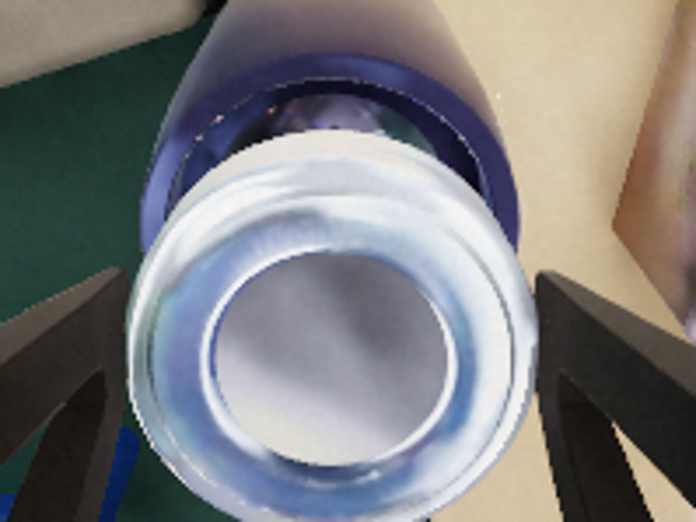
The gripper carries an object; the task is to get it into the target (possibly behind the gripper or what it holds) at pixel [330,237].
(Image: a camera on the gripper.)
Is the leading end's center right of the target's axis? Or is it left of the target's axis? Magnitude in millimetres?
0 mm
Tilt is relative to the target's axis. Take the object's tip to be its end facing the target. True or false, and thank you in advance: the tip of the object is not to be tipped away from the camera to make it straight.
True
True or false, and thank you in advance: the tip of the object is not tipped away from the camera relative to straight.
False
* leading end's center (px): [332, 313]
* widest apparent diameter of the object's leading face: 376 px
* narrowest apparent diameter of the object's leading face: 346 px
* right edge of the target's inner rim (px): [496, 237]
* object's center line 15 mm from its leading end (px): [331, 364]
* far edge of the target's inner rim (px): [330, 377]
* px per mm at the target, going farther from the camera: 4.8
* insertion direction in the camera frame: [0.00, -0.30, 0.95]
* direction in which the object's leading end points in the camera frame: [0.00, -0.20, 0.98]
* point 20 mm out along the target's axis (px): [330, 296]
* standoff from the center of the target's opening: 24 mm
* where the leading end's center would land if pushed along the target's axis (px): [332, 240]
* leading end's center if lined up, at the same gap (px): [330, 309]
